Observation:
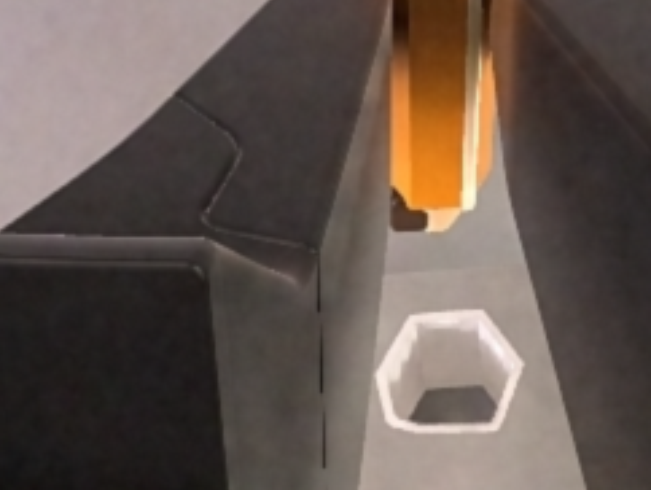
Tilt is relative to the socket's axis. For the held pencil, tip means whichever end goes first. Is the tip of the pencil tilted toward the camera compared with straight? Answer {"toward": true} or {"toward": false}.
{"toward": true}

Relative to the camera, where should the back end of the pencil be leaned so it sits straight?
Toward the camera

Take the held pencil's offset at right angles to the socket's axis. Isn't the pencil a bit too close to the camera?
No

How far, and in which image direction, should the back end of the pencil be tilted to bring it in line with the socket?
4° to the left

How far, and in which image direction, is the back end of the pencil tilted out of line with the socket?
4° to the right
